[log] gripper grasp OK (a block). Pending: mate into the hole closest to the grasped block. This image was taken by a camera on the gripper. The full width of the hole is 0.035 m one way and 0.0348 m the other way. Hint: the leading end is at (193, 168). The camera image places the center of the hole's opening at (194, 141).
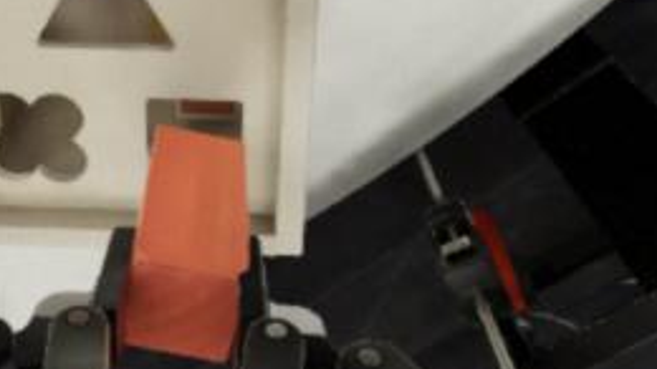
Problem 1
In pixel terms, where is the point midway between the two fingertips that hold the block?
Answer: (186, 263)
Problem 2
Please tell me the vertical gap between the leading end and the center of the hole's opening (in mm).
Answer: 27
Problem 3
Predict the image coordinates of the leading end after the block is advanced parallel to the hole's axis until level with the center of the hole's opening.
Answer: (198, 123)
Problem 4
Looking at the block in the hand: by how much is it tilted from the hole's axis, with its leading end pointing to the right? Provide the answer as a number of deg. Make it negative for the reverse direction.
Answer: -2
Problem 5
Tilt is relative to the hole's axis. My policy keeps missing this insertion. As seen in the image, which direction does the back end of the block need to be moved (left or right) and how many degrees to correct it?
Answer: Left, 2 degrees
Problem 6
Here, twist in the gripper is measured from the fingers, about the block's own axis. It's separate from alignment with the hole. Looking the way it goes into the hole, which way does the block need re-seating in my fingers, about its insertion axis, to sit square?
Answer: Counterclockwise
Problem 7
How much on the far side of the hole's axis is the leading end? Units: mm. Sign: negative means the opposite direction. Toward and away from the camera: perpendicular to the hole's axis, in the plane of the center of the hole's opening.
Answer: -8
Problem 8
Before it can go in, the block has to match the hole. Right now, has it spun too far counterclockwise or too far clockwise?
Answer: clockwise
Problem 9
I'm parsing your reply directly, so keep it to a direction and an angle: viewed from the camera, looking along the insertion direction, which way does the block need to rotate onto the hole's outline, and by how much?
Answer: counterclockwise 12°
